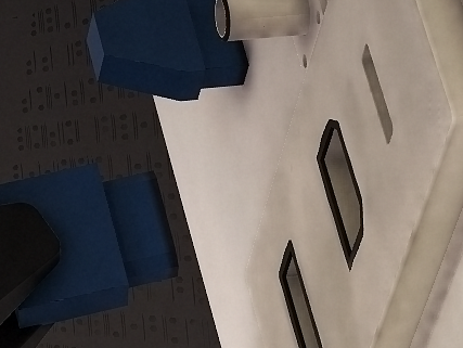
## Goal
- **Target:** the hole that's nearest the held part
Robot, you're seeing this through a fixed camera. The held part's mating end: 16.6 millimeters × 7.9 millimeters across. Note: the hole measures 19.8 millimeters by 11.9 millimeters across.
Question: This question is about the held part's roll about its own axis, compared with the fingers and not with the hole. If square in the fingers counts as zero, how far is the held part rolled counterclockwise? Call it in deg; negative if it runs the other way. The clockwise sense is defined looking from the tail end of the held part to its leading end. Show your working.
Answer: Across its leading end, its midline runs from [153, 174] to [178, 269]
Square in the fingers, that would run from [153, 179] to [178, 264]
So it's rolled about 15° clockwise
Final answer: -15

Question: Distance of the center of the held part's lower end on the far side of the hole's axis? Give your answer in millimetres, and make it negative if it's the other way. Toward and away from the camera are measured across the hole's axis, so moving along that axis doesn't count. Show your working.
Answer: Leading end at [165, 221], hole at [341, 188]
Gap along the axis ≈ 29.1 mm
Pushed straight in, it lands at [337, 204]
Its miss has a component of 5.0 px away from the camera
Scale that way ≈ 1.8 px/mm
Offset = 5.0 / 1.8 = 2.8 mm
Final answer: 2.8

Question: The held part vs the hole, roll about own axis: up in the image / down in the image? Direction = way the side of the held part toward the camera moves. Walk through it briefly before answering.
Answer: Across its leading end, its midline runs from [153, 174] to [178, 269]
Matched to the hole, that would run from [153, 179] to [178, 263]
So it's rolled about 15° down in the image
Final answer: Down

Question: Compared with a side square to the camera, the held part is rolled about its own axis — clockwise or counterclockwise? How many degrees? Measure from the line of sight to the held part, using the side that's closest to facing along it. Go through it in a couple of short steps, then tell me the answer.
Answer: Across its leading end, its midline runs from [153, 174] to [178, 269]
Square to the camera, that would run from [154, 171] to [177, 271]
So it's rolled about 17° counterclockwise
Final answer: Counterclockwise, 17°

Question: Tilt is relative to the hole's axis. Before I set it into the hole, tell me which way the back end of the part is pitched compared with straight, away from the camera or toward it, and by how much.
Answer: Away from the camera by 9°

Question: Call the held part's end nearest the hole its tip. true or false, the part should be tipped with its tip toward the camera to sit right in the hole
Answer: false

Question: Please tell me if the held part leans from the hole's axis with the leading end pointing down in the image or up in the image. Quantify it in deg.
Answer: Up, 7°

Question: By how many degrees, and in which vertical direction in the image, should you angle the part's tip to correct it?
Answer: 7° down
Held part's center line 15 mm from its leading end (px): [74, 242]
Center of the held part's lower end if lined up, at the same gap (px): [168, 205]
